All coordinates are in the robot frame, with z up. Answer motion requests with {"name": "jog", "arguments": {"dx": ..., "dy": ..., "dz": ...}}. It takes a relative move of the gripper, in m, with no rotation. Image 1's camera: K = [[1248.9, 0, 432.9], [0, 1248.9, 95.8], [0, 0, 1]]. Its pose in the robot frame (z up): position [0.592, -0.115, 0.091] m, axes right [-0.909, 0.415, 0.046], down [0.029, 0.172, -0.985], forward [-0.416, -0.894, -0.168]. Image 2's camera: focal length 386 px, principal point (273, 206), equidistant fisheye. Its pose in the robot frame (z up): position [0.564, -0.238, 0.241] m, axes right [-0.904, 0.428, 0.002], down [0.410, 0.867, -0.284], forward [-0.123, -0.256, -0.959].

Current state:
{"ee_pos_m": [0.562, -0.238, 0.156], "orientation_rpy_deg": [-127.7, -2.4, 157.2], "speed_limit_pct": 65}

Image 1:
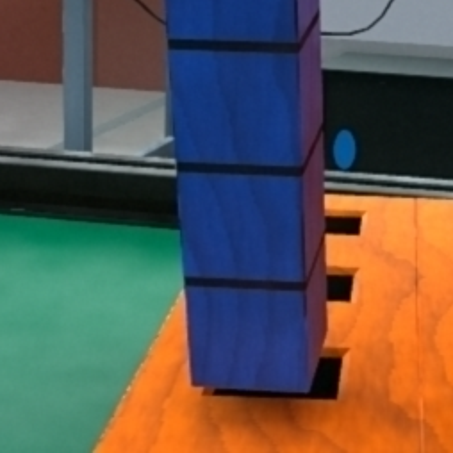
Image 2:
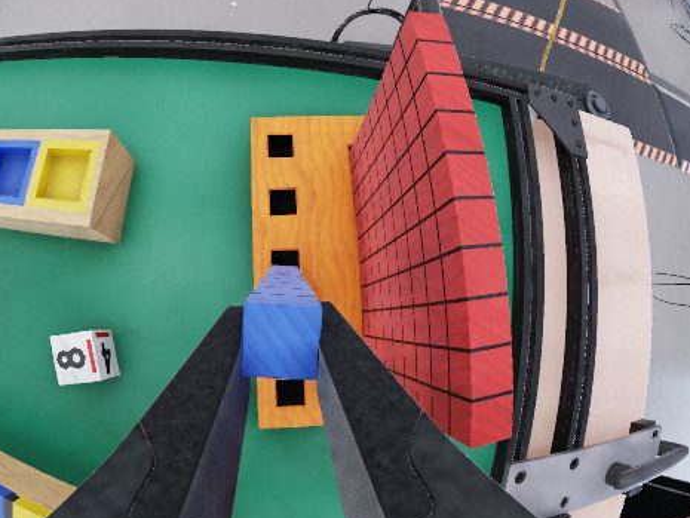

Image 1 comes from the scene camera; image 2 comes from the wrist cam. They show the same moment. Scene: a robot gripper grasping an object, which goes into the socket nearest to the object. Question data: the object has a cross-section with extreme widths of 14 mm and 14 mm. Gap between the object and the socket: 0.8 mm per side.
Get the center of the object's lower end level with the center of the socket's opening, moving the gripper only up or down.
{"name": "jog", "arguments": {"dx": 0.000, "dy": 0.000, "dz": -0.005}}
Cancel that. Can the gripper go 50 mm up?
{"name": "jog", "arguments": {"dx": 0.000, "dy": 0.000, "dz": 0.050}}
